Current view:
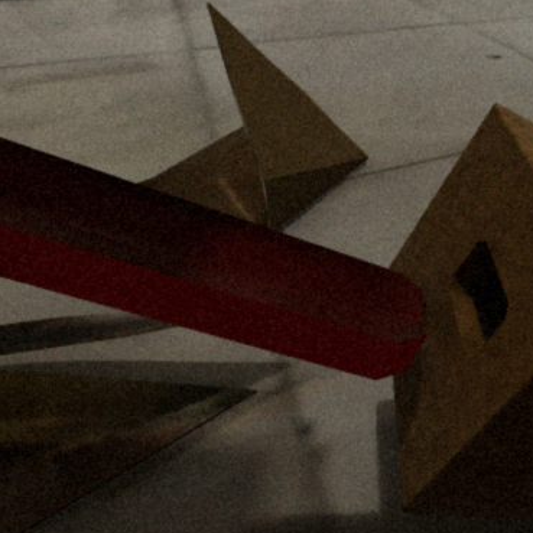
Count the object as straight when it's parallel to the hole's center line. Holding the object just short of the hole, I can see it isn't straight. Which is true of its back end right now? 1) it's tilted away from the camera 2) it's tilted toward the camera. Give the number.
1

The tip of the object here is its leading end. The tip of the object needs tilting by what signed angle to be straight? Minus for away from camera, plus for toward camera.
-12°

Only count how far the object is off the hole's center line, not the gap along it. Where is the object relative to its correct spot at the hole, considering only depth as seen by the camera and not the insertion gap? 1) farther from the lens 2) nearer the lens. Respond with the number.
1

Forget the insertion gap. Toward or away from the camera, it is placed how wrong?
Too far away from the camera

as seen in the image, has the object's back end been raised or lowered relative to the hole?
it's been raised.

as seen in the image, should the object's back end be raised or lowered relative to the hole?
it should be lowered.

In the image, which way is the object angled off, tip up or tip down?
Tip down

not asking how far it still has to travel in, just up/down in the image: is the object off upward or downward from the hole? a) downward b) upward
a

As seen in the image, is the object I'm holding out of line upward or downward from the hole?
downward
